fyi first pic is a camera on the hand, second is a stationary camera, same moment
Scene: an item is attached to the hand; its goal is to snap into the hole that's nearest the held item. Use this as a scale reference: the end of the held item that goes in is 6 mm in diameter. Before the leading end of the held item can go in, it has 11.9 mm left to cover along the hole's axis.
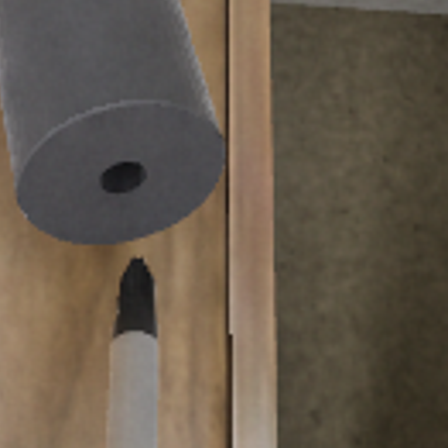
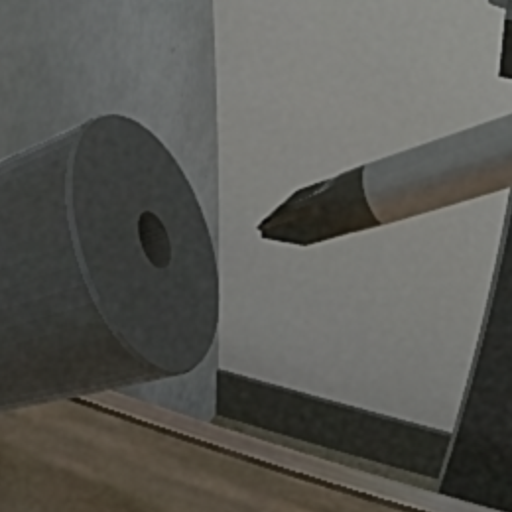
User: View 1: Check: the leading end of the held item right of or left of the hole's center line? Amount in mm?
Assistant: Left, 0.7 mm

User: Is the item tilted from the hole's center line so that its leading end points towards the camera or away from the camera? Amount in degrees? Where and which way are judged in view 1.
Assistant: Away, 7°

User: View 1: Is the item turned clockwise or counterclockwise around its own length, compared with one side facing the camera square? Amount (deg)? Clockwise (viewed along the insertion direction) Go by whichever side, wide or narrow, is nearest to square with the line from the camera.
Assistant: Can't tell exactly from this view: probably between 16° clockwise and 13° counterclockwise. I'd look again from closer, or from another side.

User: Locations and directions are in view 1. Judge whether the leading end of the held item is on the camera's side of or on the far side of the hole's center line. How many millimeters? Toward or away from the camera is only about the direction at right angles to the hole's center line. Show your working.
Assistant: View 1: leading end at (137, 259), hole at (123, 177)
View 2: leading end at (261, 230), hole at (155, 240)
Let g be the gap along the axis, d the offset away from view 1's camera, and s the offset to the right in view 1
s ≈ -0.7 mm
In view 1 it looks 10.9 mm out along the axis: 0.78 g + 0.62 d = 10.9
In view 2 it looks 2.5 mm across the axis (down is positive): 0.85 d - 0.52 s = 2.5
Solving: g = 12.0 mm, d = 2.5 mm
Final answer: Far side, 2.5 mm

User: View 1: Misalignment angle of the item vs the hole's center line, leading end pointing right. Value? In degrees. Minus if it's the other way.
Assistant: 11
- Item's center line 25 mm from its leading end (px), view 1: (132, 424)
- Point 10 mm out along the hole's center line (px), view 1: (136, 235)
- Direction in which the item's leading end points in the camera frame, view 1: [-0.04, -0.55, 0.83]
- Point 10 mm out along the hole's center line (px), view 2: (235, 213)
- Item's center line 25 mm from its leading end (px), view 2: (483, 159)
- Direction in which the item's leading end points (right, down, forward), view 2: [-0.63, 0.23, 0.74]
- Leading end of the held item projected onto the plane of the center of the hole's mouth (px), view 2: (165, 260)
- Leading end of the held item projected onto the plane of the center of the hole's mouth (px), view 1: (121, 190)
